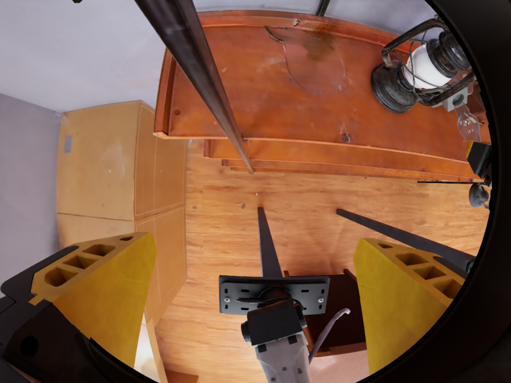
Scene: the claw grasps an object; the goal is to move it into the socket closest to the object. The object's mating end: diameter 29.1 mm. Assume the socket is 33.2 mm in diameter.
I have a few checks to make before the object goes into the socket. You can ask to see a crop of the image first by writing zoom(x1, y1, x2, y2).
zoom(411, 60, 511, 160)
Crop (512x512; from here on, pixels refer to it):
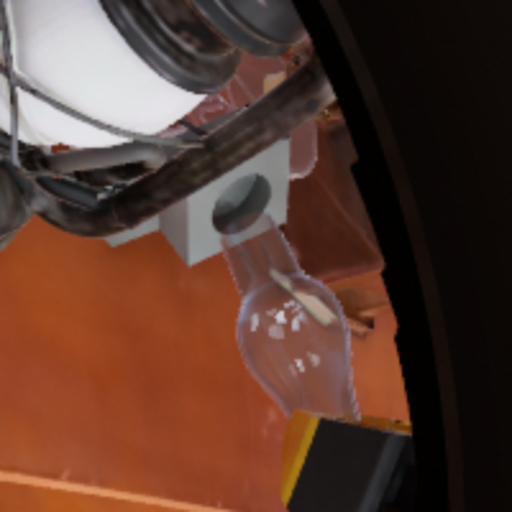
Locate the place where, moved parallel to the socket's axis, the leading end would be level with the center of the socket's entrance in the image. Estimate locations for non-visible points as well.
[236, 217]
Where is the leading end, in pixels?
[246, 229]
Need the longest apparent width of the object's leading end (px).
60 px
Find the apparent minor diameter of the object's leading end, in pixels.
29 px
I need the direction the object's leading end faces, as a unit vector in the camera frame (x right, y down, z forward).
[-0.06, -0.96, 0.28]
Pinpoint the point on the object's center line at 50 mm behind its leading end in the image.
[294, 338]
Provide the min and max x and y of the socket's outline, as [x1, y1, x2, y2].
[211, 174, 270, 234]
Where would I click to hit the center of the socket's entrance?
[241, 204]
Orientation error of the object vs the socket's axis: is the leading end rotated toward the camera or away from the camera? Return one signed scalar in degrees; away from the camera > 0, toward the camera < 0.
-6
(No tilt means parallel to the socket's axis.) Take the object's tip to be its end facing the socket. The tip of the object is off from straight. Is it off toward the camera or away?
toward
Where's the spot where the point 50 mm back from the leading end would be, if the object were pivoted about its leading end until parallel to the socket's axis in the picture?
[312, 319]
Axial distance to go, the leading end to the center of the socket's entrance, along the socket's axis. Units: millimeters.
7.4 mm
